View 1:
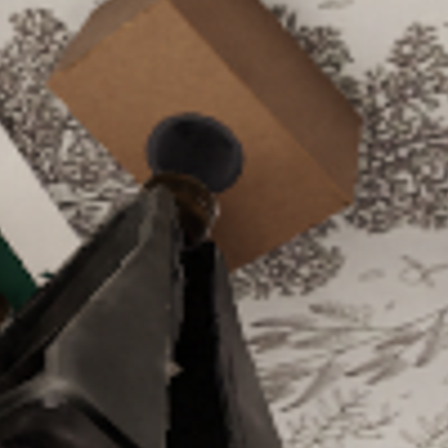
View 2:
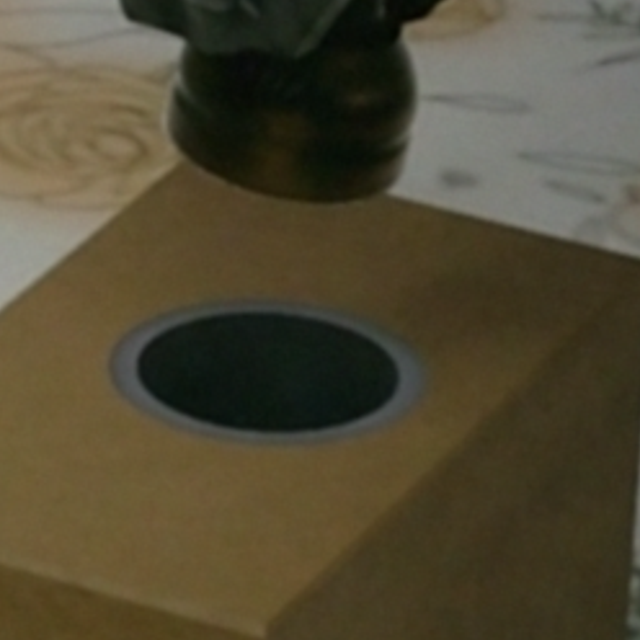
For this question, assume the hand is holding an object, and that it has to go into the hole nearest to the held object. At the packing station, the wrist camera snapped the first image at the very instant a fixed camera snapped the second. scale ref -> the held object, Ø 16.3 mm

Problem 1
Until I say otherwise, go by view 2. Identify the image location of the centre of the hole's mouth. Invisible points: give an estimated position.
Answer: [267, 371]
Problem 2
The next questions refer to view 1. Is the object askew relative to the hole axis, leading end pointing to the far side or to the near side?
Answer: near side
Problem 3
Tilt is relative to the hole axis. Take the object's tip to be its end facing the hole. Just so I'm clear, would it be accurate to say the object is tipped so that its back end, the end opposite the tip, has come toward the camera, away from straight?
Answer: No
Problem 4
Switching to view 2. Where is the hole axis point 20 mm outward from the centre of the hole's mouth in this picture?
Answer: [282, 101]
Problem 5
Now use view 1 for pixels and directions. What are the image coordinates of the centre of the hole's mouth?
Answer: [194, 156]
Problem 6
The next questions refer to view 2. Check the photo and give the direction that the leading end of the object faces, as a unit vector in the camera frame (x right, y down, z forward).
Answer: [-0.16, 0.85, 0.50]
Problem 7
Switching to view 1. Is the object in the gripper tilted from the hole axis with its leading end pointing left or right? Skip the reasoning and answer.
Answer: right
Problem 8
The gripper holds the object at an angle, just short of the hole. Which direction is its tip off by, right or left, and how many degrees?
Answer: Right, 2 degrees
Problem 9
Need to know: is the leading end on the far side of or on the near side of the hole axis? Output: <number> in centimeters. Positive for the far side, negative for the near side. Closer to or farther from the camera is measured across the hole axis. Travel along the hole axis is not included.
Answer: 0.02
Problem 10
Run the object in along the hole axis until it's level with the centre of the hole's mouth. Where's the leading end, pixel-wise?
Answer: [194, 156]
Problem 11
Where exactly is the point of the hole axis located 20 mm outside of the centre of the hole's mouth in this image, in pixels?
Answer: [174, 210]
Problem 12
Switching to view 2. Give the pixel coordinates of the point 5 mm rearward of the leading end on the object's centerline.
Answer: [299, 80]
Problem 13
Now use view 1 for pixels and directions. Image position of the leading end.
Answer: [178, 201]
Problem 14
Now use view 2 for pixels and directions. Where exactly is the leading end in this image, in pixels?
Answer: [283, 147]
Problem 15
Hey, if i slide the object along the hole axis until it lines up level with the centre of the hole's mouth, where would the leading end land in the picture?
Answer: [270, 371]
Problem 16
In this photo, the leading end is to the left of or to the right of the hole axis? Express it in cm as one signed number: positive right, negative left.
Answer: 0.02
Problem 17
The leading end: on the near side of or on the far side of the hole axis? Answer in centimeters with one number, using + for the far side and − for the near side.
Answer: 0.01
